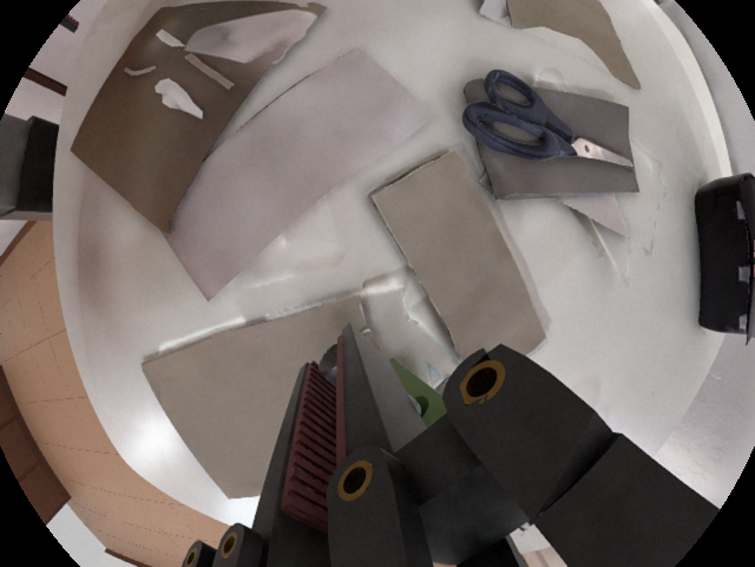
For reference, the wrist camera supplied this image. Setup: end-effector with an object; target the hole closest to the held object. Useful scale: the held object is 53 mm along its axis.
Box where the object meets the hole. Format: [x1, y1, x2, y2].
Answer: [360, 360, 480, 480]
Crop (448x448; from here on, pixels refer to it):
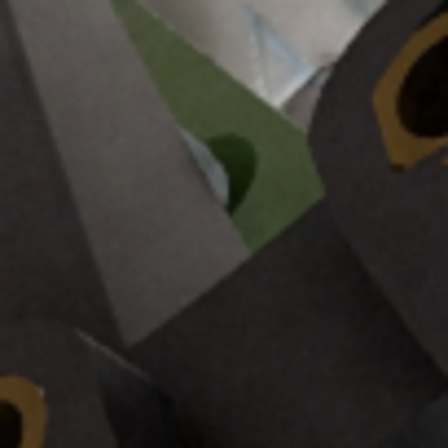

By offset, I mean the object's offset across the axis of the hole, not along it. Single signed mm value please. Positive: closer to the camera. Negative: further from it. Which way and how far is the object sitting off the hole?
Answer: 4.6

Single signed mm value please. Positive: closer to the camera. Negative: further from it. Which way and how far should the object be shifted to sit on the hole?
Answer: -4.6
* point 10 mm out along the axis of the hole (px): (146, 149)

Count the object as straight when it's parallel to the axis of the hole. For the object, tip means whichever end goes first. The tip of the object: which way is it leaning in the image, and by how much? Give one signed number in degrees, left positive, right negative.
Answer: -8°

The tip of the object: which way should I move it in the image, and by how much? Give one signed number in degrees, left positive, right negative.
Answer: 8°
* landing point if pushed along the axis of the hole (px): (194, 216)
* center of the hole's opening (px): (189, 195)

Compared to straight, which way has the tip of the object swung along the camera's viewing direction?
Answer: Away from the camera

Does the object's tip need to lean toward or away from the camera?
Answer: It needs to lean toward the camera.
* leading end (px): (184, 205)
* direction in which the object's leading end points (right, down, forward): [0.62, 0.66, 0.42]
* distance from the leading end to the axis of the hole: 4.8 mm
